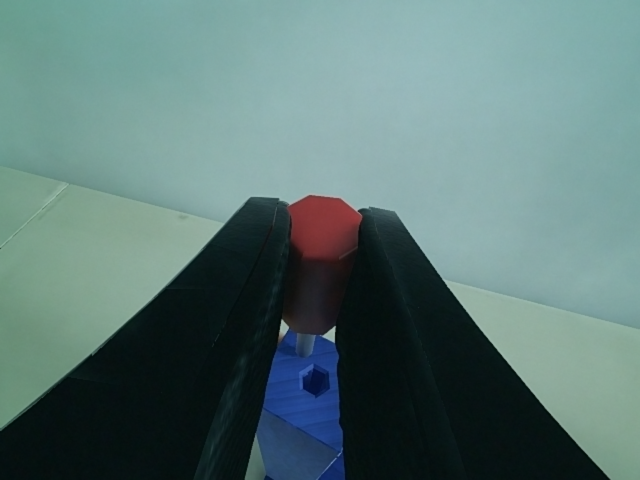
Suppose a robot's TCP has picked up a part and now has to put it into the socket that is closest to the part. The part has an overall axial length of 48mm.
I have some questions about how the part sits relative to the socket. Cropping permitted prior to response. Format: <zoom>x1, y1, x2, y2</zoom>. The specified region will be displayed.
<zoom>240, 300, 370, 430</zoom>
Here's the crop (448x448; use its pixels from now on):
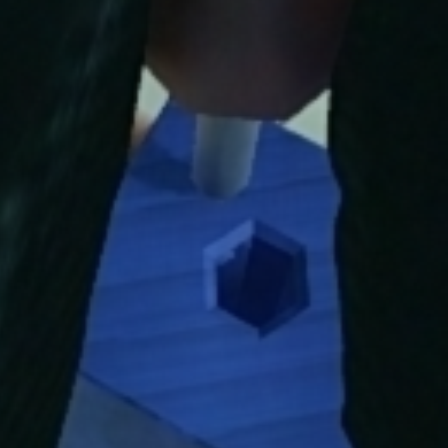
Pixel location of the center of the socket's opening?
(257, 277)
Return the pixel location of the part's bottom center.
(217, 186)
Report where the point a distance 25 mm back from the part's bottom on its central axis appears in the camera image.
(245, 10)
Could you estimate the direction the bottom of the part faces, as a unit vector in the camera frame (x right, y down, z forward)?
[-0.10, 0.64, 0.76]
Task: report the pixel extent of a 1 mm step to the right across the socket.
14.3
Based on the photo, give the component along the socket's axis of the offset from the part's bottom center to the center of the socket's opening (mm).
1.1 mm
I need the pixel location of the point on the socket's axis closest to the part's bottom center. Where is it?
(258, 272)
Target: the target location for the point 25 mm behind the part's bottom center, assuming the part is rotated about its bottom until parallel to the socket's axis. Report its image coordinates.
(242, 20)
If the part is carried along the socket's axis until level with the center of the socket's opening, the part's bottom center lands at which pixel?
(217, 192)
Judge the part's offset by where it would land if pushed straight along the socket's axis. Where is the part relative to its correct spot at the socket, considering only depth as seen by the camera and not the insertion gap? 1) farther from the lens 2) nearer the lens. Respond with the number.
1
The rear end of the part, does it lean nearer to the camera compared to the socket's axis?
no
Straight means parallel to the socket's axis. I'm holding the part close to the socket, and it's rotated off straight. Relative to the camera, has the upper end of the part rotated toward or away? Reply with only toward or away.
away
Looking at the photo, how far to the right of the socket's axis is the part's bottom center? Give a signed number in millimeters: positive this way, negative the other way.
-4.0
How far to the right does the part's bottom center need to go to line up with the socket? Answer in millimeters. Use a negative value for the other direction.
4.0
